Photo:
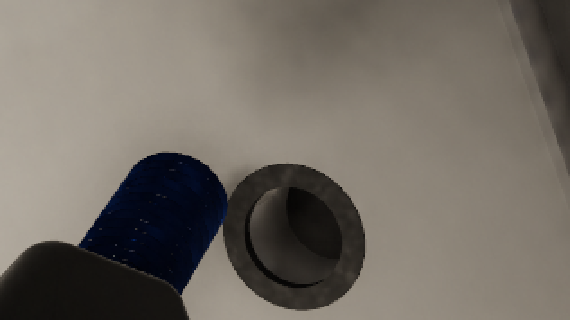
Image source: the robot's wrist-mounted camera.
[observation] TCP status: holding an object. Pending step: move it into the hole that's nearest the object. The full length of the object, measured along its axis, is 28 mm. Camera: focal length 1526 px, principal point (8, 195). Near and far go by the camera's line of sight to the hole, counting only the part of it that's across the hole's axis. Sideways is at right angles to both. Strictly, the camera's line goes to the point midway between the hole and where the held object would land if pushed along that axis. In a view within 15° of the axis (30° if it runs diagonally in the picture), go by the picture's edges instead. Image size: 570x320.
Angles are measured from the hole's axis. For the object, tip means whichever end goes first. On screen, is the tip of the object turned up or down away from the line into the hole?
up

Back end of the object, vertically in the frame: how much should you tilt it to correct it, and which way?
17°, up

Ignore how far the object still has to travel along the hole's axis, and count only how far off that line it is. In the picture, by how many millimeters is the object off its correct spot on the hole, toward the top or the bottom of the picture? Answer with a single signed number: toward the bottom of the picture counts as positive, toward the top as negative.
-8 mm

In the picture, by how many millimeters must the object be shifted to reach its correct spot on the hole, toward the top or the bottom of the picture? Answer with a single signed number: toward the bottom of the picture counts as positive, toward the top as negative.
+8 mm

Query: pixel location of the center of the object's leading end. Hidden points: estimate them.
(176, 196)

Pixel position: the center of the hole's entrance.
(292, 237)

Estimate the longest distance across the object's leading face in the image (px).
106 px

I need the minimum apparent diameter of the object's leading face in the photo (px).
86 px

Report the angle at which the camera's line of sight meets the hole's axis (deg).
28 degrees

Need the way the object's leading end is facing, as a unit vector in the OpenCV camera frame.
[0.39, -0.48, 0.79]

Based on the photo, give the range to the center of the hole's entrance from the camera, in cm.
13.0 cm

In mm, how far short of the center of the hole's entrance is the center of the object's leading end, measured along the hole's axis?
13 mm

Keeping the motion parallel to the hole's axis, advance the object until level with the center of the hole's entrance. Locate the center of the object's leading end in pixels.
(246, 160)
